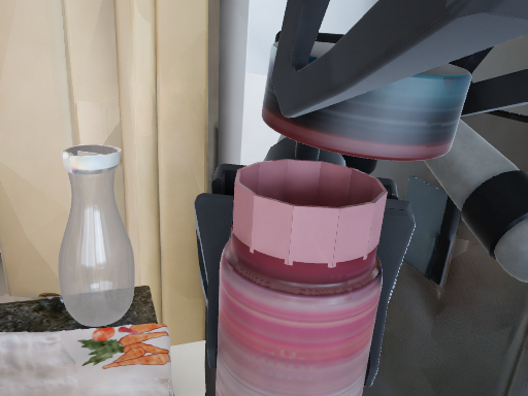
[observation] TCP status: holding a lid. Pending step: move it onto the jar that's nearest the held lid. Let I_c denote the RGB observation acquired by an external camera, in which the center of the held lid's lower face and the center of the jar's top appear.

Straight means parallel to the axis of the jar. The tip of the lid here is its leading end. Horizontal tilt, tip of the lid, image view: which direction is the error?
Left

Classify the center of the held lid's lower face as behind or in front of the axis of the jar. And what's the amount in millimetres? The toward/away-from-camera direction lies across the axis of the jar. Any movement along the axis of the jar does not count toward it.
In front, 7 mm

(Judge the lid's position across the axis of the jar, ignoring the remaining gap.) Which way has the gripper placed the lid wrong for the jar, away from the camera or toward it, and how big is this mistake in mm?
Toward the camera, 7 mm.

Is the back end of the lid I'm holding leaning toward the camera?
Yes.

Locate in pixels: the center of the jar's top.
(309, 179)

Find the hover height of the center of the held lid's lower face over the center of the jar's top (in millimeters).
22 mm

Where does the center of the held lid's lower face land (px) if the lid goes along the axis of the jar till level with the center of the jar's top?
(344, 189)
